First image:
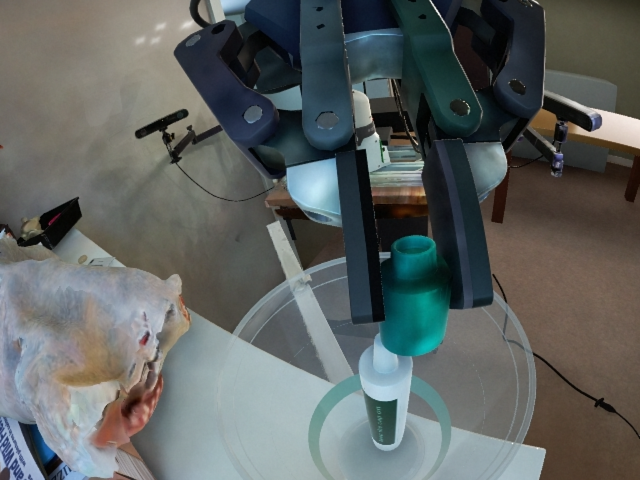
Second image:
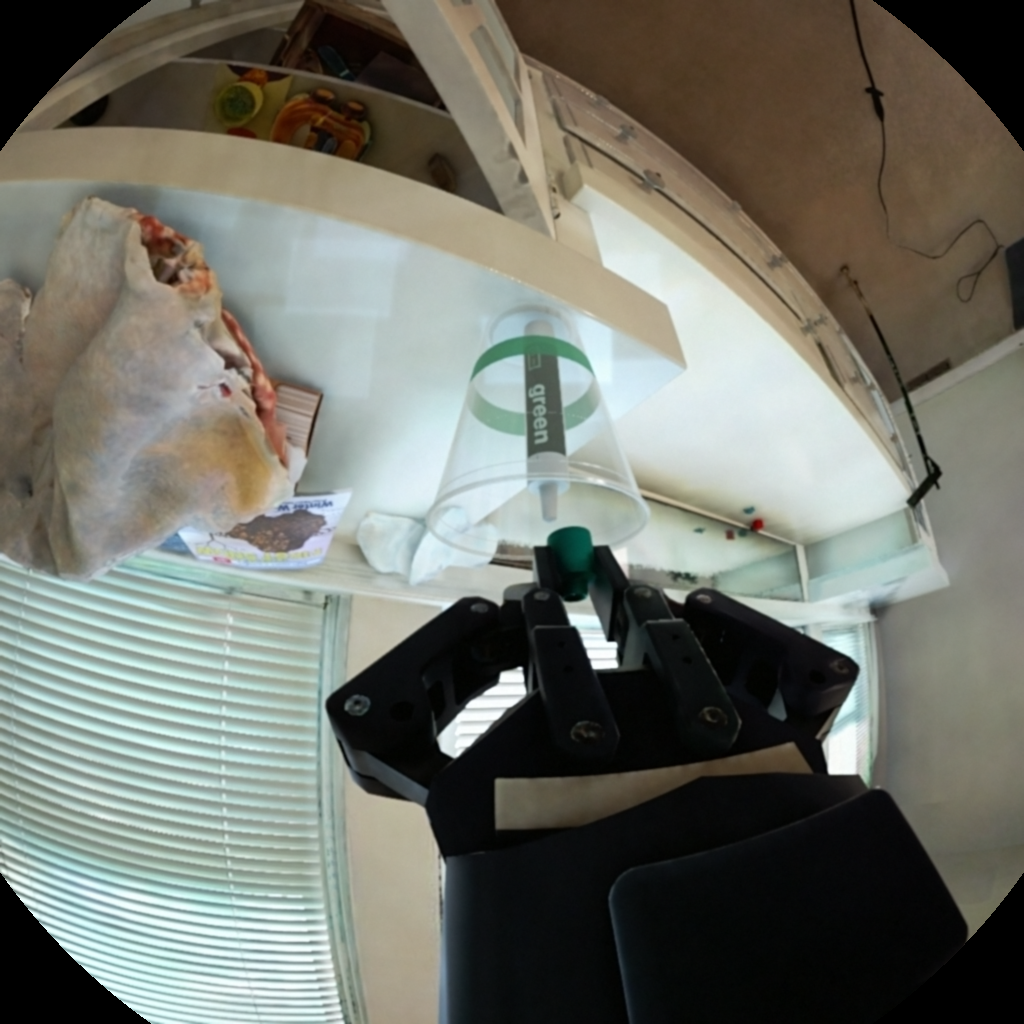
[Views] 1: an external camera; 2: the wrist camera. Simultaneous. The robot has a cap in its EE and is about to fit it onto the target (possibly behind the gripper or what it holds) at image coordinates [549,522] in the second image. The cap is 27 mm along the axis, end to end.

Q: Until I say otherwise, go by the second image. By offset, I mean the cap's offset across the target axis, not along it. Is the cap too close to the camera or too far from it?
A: Too far
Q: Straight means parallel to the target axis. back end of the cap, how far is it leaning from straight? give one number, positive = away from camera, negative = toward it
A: -10°
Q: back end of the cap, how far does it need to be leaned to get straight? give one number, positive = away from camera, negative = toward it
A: +10°
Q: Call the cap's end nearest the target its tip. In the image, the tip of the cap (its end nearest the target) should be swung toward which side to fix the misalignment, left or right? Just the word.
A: right
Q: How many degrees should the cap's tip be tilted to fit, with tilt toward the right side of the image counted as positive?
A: 2°
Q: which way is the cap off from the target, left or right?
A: right
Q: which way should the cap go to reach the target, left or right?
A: left
